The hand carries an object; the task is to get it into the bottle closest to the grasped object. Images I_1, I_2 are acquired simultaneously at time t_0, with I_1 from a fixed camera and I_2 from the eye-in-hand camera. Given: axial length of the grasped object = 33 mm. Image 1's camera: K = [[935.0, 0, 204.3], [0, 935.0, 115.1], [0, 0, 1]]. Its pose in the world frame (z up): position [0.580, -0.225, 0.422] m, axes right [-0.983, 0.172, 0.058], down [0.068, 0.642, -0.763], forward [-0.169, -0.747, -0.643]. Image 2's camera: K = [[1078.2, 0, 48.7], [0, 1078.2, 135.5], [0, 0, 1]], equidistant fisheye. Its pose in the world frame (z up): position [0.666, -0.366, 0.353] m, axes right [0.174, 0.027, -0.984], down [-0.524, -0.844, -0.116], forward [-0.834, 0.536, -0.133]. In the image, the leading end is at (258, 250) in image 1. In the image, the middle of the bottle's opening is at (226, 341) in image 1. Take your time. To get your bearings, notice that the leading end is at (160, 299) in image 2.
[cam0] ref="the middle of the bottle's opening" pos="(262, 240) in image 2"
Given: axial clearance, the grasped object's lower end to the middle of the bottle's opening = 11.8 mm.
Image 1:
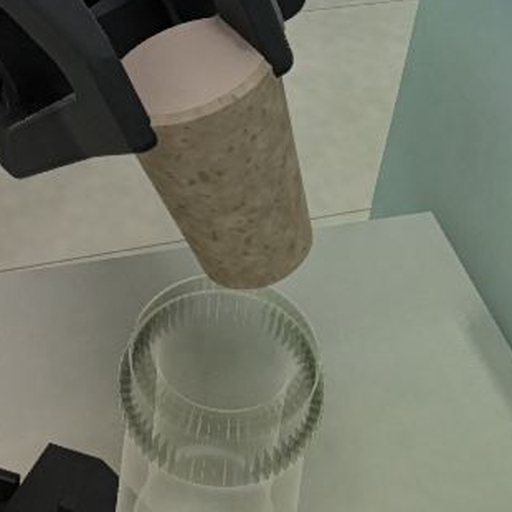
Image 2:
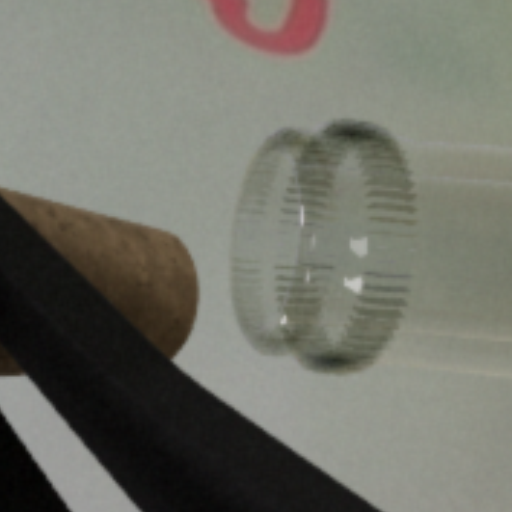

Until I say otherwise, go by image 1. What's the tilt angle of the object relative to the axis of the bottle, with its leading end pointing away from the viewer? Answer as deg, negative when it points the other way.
-2

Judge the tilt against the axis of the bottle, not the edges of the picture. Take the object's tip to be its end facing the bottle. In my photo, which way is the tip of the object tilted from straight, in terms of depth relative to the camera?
Toward the camera

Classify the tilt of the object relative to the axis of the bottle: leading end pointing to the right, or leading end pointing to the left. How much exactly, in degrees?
right, 21 degrees

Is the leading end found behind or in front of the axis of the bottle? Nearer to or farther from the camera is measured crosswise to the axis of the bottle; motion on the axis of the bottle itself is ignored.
behind
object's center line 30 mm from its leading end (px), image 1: (194, 85)
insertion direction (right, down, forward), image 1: [-0.06, 0.76, 0.64]
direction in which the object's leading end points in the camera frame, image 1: [0.30, 0.78, 0.55]
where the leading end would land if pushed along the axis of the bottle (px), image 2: (251, 307)
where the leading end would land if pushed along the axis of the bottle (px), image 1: (250, 301)

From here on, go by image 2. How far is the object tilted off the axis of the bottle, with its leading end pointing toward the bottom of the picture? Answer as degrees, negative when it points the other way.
1
